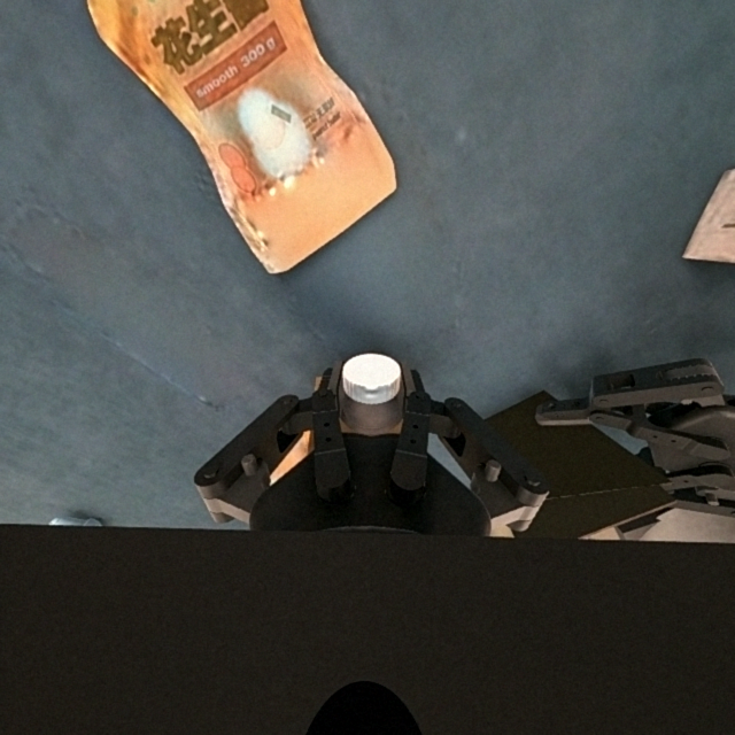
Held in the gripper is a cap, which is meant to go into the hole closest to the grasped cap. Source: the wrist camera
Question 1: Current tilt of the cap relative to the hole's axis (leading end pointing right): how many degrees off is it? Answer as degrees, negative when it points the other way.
-1
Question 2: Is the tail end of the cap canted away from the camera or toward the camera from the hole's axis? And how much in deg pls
Away, 8 degrees
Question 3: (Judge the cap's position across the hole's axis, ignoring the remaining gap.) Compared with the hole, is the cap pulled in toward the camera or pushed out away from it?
Pushed out
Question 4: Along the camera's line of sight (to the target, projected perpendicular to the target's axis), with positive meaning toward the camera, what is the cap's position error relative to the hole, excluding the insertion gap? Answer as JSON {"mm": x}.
{"mm": -3.2}
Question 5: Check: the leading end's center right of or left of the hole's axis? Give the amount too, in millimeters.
0.0 mm
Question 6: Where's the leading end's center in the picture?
(371, 385)
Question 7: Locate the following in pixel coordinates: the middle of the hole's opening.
(371, 404)
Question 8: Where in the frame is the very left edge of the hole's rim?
(342, 404)
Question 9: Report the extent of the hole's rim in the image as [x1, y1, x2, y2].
[342, 383, 400, 428]
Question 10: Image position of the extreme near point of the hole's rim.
(371, 428)
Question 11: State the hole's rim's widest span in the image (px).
58 px
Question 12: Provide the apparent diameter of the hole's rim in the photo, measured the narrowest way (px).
46 px
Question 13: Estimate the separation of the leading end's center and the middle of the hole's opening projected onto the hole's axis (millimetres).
17.0 mm
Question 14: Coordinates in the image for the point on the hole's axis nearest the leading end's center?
(371, 388)
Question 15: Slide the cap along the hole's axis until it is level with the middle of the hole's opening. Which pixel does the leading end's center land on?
(371, 400)
